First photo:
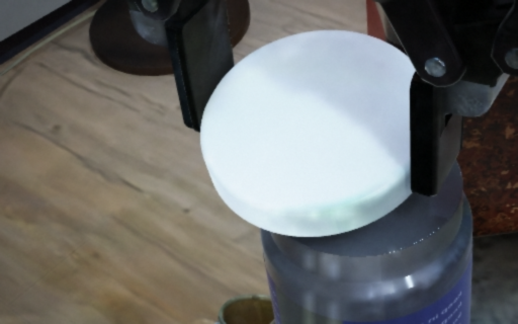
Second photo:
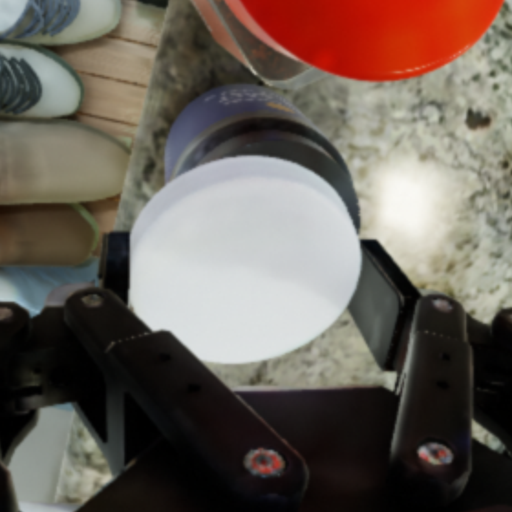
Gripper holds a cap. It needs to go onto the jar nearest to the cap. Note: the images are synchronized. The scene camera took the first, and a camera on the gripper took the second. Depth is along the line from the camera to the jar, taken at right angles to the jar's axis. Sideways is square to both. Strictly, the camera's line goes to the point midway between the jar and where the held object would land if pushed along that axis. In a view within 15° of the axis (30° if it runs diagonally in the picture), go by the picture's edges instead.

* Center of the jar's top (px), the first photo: (361, 181)
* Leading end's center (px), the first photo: (319, 139)
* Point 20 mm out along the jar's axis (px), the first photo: (359, 128)
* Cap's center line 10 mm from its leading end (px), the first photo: (314, 117)
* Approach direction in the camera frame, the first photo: [0.11, 0.74, 0.66]
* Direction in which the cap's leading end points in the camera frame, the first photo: [0.20, 0.59, 0.78]
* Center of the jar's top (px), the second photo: (272, 231)
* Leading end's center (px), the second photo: (241, 257)
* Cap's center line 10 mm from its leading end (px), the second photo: (246, 280)
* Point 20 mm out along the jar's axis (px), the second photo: (285, 260)
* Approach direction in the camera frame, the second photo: [-0.01, -0.49, 0.87]
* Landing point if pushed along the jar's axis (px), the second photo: (235, 237)
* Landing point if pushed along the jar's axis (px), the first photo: (323, 176)
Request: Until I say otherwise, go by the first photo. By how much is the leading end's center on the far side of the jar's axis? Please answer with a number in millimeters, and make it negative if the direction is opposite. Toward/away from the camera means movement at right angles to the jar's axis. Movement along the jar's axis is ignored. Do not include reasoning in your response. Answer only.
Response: 3
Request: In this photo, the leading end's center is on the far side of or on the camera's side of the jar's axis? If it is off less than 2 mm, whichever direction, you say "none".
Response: Far side
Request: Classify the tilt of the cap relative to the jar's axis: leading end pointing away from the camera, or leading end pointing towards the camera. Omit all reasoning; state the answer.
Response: Away
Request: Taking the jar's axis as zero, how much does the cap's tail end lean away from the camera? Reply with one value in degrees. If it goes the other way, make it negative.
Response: -11.0
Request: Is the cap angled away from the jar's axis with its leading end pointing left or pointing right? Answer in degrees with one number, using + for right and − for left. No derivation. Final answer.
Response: 4.9
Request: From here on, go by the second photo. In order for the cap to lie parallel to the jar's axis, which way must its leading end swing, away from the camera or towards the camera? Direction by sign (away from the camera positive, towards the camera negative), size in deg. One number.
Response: 11.2
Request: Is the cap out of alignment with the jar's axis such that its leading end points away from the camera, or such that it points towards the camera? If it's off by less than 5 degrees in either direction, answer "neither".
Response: Towards
